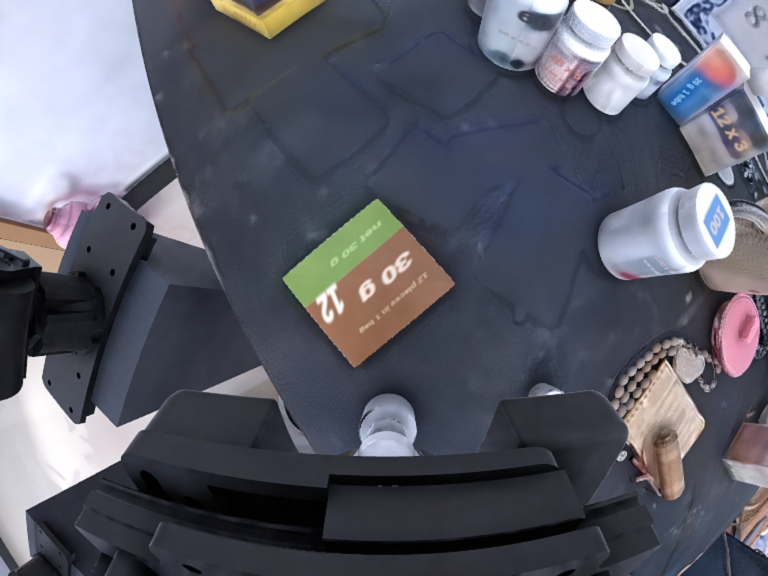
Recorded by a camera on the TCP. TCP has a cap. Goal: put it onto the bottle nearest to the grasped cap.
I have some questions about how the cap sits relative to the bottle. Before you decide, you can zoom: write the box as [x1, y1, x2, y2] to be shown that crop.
[330, 390, 440, 500]
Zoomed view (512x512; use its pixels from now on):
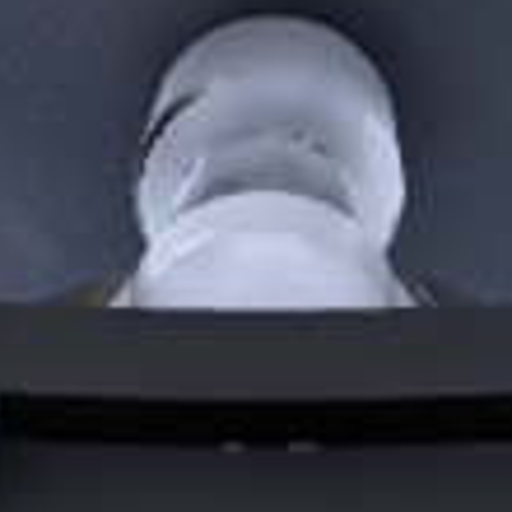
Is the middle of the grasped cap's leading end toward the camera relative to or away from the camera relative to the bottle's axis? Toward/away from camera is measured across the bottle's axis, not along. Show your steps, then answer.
Leading end at (264, 304), bottle at (265, 241)
Gap along the axis ≈ 13.5 mm
Pushed straight on, it lands at (266, 254)
Its miss has a component of 13.4 px away from the camera
Scale that way ≈ 8.13 px/mm
Offset = 13.4 / 8.13 = 1.6 mm
Final answer: away
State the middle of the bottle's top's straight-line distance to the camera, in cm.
18.1 cm
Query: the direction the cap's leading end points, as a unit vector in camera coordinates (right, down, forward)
[0.01, 0.03, 1.00]
